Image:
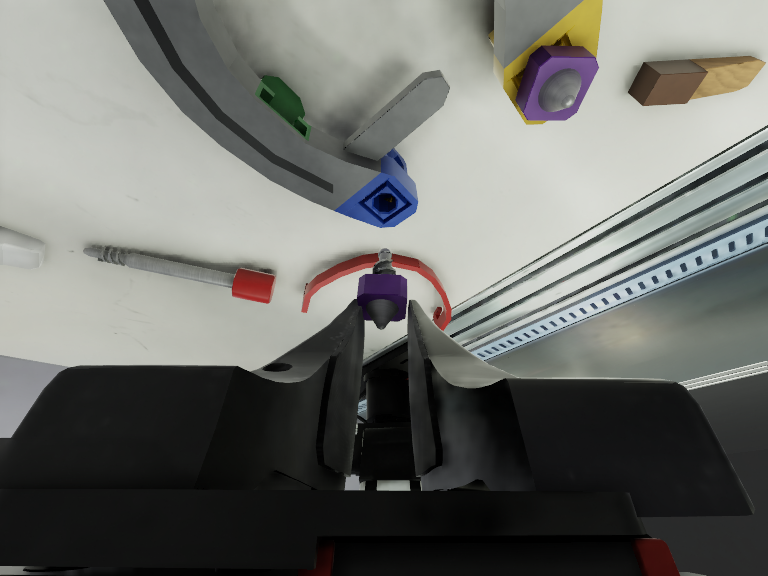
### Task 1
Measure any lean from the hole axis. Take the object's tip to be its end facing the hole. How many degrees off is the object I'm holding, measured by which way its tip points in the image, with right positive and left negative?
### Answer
4°
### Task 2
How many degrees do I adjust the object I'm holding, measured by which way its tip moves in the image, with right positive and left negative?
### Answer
-4°
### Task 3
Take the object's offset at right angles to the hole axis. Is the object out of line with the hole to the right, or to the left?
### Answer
left
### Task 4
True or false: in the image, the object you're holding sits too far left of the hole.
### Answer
True
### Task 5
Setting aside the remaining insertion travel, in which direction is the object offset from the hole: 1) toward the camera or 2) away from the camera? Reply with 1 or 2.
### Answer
2
